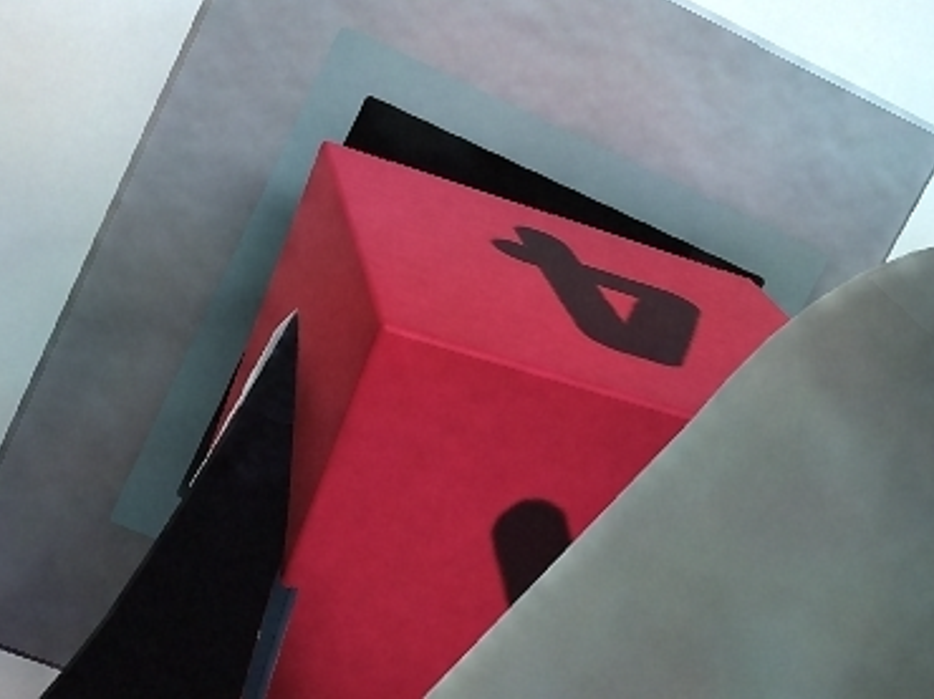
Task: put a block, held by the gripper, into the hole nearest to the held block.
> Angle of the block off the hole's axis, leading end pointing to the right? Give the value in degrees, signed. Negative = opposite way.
-2

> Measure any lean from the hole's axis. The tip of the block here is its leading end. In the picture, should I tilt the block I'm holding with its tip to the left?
No

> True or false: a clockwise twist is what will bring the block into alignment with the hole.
True

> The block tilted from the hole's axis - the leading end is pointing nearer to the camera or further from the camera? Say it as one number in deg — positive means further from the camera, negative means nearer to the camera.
-5

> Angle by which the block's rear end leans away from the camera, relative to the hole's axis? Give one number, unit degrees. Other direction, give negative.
5
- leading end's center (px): [462, 419]
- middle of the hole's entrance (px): [473, 386]
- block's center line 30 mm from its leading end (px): [519, 563]
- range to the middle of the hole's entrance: 17.3 cm
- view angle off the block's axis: 27°
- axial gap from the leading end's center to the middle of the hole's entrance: 9.4 mm
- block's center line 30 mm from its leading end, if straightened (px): [499, 543]
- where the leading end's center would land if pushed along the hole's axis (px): [453, 389]
